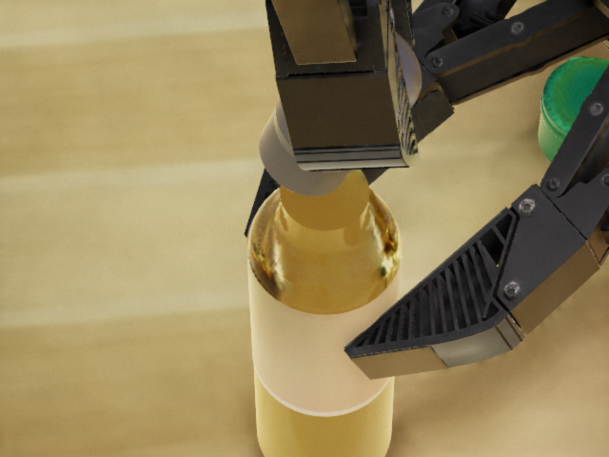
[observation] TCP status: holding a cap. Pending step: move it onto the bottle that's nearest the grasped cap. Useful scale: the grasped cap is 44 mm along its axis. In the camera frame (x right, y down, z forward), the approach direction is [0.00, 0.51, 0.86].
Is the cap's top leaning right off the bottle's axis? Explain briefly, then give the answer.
Bottom at [303, 155]
10 mm back along its center line: [317, 136]
If it were straight, that would be at [303, 135]
The difference has a component of 13.9 px right
At about 3.7 px/mm, that's 13.9 / 3.7 = 3.8 mm
Its top leans asin(3.8 / 10) = 22° that way, so its bottom points left
=> yes
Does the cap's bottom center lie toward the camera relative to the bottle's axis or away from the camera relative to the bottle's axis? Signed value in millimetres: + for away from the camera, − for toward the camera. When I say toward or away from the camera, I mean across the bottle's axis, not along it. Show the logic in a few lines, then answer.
Bottom at [303, 155], bottle at [324, 191]
Gap along the axis ≈ 9.9 mm
Pushed straight on, it lands at [303, 174]
Its miss has a component of 17.2 px away from the camera
Scale that way ≈ 3.07 px/mm
Offset = 17.2 / 3.07 = 5.6 mm
=> 5.6
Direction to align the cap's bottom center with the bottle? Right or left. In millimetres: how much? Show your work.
Bottom at [303, 155], bottle at [324, 191]
Gap along the axis ≈ 9.9 mm
Pushed straight on, it lands at [303, 174]
Its miss has a component of 21.1 px left
Scale that way ≈ 3.62 px/mm
Offset = 21.1 / 3.62 = 5.8 mm
=> right, 5.8 mm
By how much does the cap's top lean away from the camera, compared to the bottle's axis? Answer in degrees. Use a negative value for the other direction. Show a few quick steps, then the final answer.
Bottom at [303, 155]
10 mm back along its center line: [317, 136]
If it were straight, that would be at [303, 135]
The difference has a component of 0.8 px away from the camera
At about 3.1 px/mm, that's 0.8 / 3.1 = 0.3 mm
Its top leans asin(0.3 / 10) = 2° that way, so its bottom points toward the camera
=> 2
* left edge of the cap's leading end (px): [257, 144]
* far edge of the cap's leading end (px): [303, 115]
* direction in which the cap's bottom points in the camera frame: [-0.37, 0.50, 0.78]
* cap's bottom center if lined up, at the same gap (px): [324, 172]
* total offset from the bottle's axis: 8.1 mm
